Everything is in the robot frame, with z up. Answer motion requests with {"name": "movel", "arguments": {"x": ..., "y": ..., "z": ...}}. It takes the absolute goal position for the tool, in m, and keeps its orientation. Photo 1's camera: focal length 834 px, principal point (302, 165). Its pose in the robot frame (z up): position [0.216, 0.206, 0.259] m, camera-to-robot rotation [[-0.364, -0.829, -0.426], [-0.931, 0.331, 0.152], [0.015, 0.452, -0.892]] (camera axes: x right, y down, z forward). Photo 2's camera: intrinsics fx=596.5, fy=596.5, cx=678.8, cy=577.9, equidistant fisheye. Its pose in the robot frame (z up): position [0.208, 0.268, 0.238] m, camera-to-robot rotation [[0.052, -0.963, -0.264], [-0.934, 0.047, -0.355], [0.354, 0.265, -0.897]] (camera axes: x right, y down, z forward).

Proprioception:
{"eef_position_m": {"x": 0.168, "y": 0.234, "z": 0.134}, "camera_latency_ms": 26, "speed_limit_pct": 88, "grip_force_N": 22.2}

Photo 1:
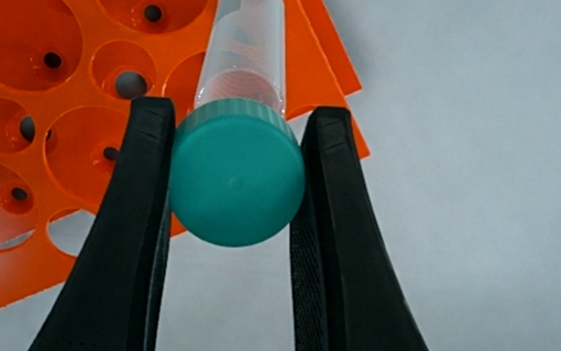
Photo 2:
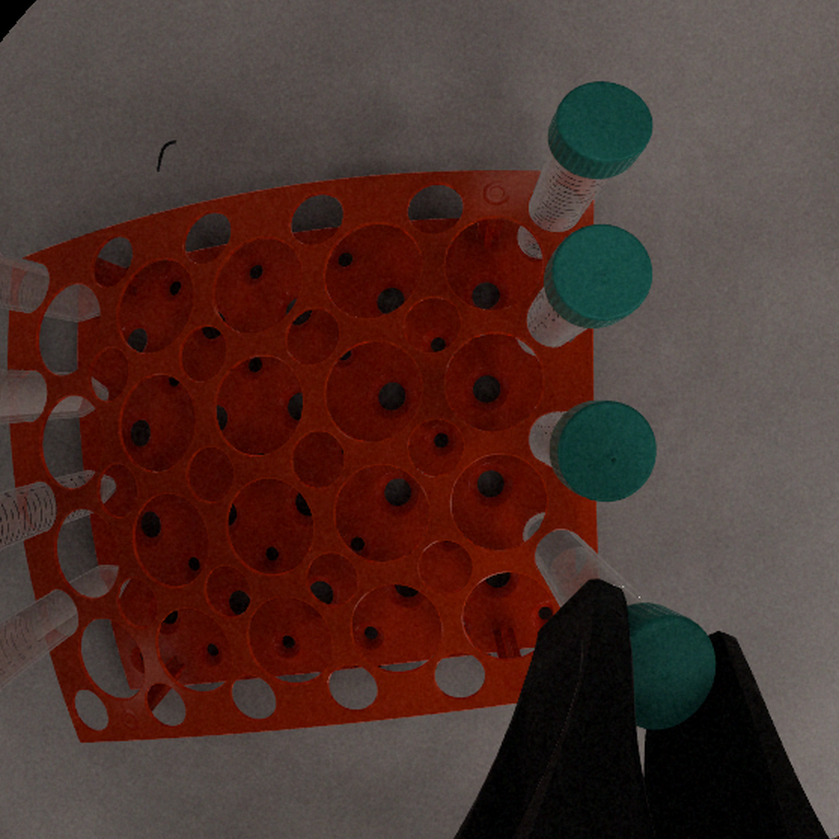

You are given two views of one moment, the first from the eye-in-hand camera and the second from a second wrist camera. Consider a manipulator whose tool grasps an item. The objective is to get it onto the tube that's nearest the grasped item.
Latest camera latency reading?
26 ms
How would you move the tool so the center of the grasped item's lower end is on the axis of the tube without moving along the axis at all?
{"name": "movel", "arguments": {"x": 0.168, "y": 0.234, "z": 0.134}}
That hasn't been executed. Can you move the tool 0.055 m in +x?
{"name": "movel", "arguments": {"x": 0.223, "y": 0.234, "z": 0.134}}
